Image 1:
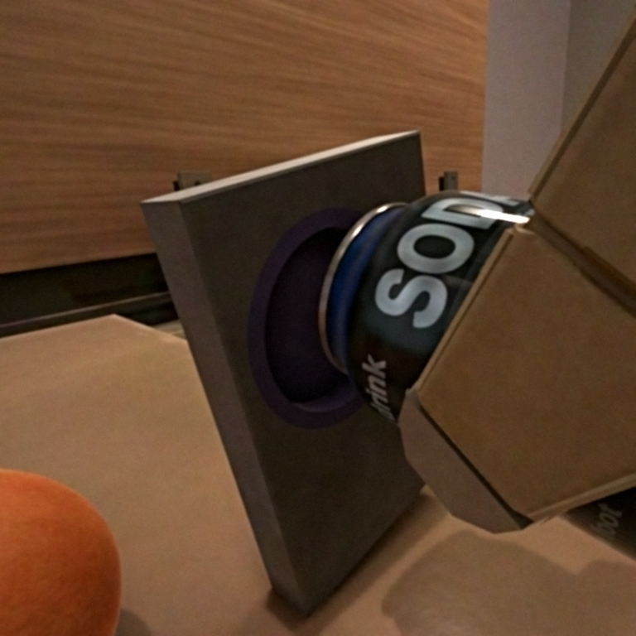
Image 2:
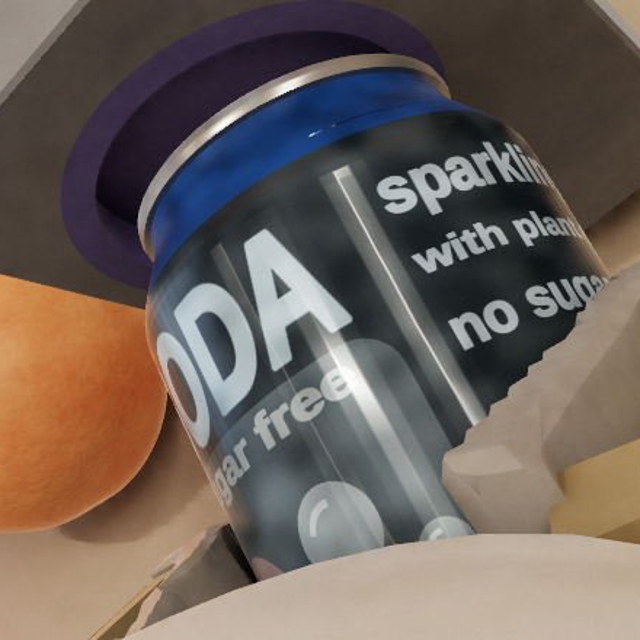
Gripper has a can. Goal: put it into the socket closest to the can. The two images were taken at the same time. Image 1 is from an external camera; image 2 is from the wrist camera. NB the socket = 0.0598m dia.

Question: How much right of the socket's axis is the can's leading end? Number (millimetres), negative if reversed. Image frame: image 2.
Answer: 4.6
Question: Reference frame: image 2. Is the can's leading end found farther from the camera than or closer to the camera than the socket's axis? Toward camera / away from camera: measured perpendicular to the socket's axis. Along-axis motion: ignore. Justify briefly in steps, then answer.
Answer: Image 2: leading end at [295, 170], socket at [264, 167]
Image 1: leading end at [380, 292], socket at [338, 321]
Let g be the gap along the axis, d the offset away from image 2's camera, and s the offset to the right in image 2
s ≈ 4.6 mm
In image 2 it looks 2.5 mm out along the axis: 0.79 g + 0.61 d - 0.01 s = 2.5
In image 1 it looks -11.5 mm across the axis (down is positive): 0.99 d - 0.1 s = -11.5
Solving: g = 11.8 mm, d = -11.2 mm
Answer: closer
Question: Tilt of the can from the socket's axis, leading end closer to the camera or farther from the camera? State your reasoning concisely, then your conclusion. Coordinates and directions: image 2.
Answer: Leading end at [295, 170]
50 mm back along its center line: [441, 440]
If it were straight, that would be at [426, 431]
The difference has a component of 19.5 px farther from the camera
At about 2.43 px/mm, that's 19.5 / 2.43 = 8.0 mm
Its rear end leans asin(8.0 / 50) = 9° that way, so its leading end points closer to the camera
Answer: closer
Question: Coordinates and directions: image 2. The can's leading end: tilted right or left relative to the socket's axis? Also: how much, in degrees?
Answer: 2° left
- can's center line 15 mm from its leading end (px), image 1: [421, 306]
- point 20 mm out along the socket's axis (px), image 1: [388, 331]
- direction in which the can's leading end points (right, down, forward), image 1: [-0.69, -0.31, 0.66]
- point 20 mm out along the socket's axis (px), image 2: [306, 254]
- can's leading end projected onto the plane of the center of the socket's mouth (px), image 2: [269, 118]
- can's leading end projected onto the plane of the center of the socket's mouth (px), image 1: [352, 288]
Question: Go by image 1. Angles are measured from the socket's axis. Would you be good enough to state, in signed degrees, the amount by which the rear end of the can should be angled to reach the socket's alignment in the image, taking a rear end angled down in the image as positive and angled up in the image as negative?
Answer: -9°
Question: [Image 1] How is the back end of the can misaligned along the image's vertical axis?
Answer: Tilted down
